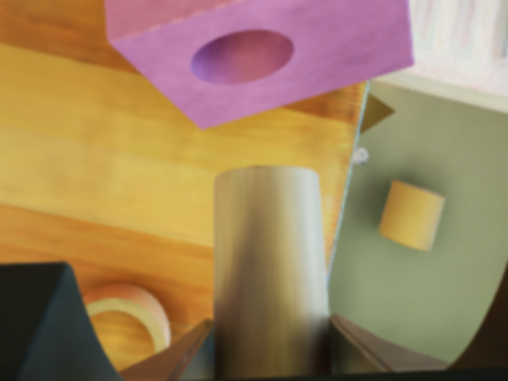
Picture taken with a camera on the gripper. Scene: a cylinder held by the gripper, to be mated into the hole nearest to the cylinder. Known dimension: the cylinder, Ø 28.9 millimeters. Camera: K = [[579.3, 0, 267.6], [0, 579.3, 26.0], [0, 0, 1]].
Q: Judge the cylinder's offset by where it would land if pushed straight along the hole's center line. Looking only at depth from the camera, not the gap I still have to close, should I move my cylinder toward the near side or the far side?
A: Toward the near side.
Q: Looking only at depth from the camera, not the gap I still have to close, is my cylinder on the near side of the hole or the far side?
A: It's on the far side.
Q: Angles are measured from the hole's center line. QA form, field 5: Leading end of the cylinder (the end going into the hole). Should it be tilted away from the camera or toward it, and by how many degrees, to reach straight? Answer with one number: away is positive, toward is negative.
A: 6.0°
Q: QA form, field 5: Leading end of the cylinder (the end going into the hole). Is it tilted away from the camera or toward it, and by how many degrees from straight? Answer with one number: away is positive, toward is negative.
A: -6.0°
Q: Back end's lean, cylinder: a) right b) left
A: b
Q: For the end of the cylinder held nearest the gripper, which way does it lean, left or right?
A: left
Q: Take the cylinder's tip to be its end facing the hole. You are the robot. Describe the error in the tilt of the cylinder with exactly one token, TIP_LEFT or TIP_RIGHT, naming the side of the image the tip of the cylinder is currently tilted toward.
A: TIP_RIGHT
